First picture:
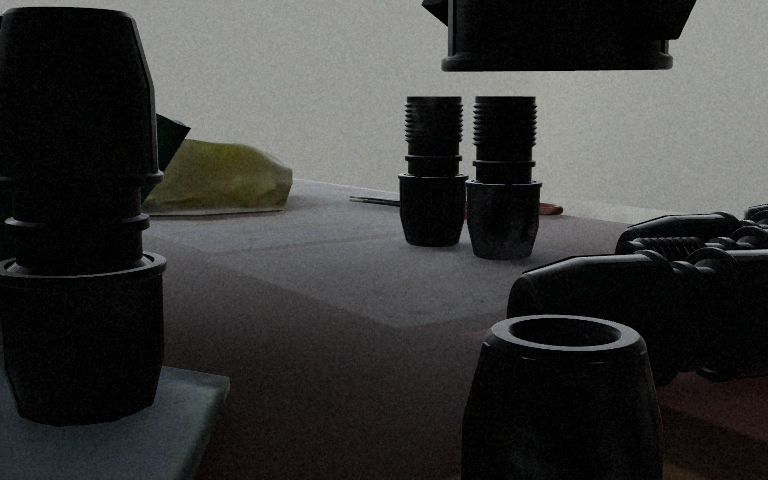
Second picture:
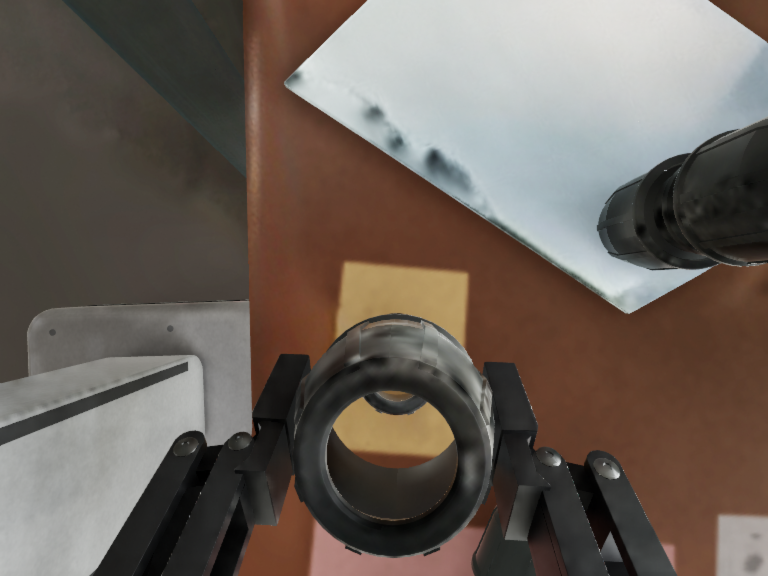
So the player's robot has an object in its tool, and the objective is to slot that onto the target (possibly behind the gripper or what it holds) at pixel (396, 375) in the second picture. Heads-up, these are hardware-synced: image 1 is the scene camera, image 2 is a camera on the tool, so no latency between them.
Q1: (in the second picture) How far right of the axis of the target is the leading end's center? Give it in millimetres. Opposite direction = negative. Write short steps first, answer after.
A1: Leading end at (396,396), target at (396,375)
Gap along the axis ≈ 56.4 mm
Pushed straight on, it lands at (396,361)
Its miss has a component of 0.5 px left
Scale that way ≈ 2.39 px/mm
Offset = 0.5 / 2.39 = 0.2 mm
Answer: -0.2
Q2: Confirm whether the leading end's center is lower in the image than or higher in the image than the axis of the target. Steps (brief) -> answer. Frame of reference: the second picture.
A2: Leading end at (396,396), target at (396,375)
Gap along the axis ≈ 56.4 mm
Pushed straight on, it lands at (396,361)
Its miss has a component of 13.7 px up in the image
Scale that way ≈ 2.39 px/mm
Offset = 13.7 / 2.39 = 5.7 mm
Answer: Higher
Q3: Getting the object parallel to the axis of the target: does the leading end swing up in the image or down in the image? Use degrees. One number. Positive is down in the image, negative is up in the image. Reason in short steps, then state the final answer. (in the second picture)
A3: Leading end at (396,396)
30 mm back along its center line: (393,430)
If it were straight, that would be at (395,434)
The difference has a component of 3.9 px up in the image
At about 4.79 px/mm, that's 3.9 / 4.79 = 0.8 mm
Its rear end leans asin(0.8 / 30) = 2° that way, so its leading end points down in the image
Answer: -2
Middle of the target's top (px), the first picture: (564,331)
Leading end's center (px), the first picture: (554,70)
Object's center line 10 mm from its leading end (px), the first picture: (555,20)
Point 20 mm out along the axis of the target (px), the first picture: (567,241)
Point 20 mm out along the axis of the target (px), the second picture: (396,386)
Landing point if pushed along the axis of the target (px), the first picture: (546,335)
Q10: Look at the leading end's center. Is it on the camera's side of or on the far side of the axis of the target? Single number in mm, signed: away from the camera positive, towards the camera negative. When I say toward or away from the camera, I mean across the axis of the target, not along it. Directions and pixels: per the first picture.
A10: -4.3
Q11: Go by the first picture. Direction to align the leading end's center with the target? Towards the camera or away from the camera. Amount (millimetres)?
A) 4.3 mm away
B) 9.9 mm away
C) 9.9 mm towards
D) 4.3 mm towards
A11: A
